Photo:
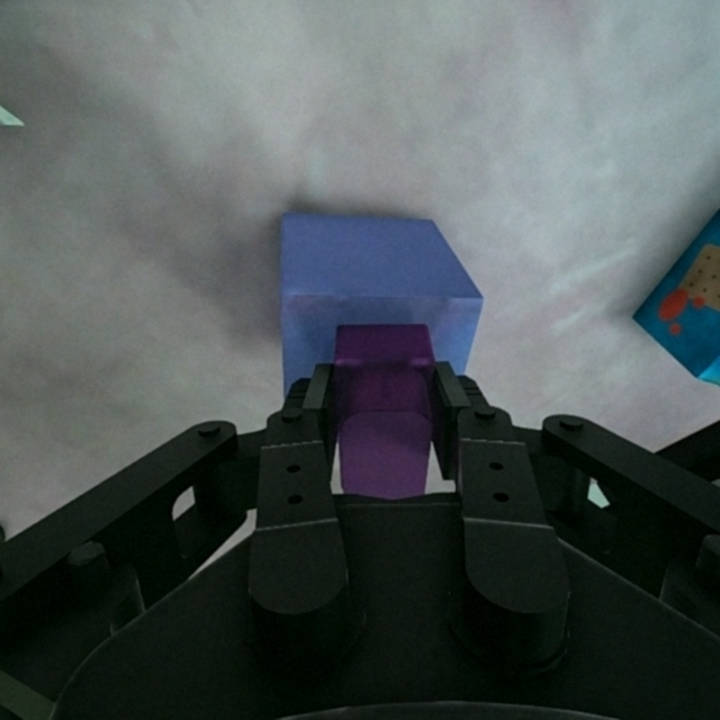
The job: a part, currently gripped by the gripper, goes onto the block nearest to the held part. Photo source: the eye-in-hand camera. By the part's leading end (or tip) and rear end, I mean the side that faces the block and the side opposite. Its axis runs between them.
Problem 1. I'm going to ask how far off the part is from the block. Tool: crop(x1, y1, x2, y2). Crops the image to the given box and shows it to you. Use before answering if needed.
crop(200, 140, 590, 530)
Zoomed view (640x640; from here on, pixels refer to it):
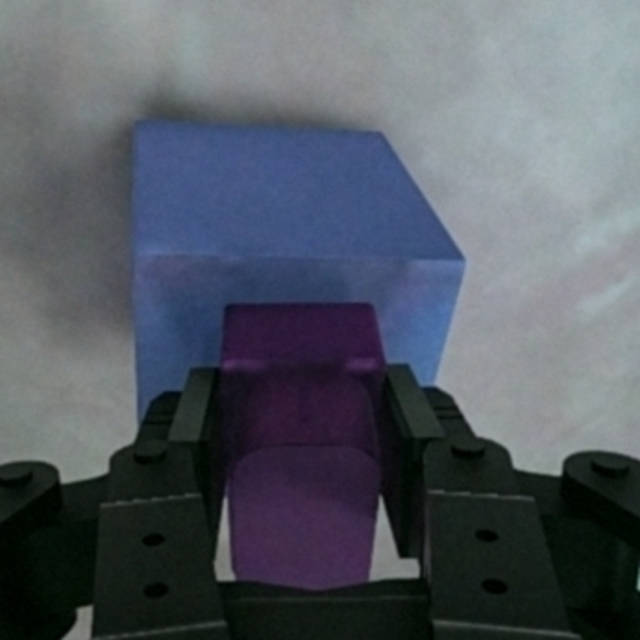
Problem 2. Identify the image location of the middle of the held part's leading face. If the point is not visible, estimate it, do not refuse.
(296, 421)
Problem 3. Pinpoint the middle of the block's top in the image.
(290, 390)
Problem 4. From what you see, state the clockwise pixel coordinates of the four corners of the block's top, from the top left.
(130, 253), (472, 254), (407, 492), (139, 504)
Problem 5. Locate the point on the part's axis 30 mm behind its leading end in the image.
(302, 527)
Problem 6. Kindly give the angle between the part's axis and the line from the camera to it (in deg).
42°
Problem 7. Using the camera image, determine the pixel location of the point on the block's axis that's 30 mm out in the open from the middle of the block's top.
(314, 490)
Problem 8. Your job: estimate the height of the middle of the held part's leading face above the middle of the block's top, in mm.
6 mm
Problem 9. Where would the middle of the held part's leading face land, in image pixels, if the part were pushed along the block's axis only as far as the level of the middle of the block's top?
(292, 404)
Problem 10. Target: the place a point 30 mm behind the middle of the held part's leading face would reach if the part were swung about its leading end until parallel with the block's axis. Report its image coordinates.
(322, 526)
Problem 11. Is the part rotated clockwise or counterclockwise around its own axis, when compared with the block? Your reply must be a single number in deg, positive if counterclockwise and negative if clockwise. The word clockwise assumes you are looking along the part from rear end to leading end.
5
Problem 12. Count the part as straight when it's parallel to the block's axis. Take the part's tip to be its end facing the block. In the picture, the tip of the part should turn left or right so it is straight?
left
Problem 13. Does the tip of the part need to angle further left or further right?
Further left
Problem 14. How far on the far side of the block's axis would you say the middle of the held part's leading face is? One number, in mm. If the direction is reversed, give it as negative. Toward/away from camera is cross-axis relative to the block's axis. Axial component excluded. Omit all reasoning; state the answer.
4
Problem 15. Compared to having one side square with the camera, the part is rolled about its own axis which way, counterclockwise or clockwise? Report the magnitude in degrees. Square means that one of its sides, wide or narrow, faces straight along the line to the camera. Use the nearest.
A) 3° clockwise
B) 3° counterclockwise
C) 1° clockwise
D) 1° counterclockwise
A
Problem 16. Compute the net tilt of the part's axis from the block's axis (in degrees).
7°
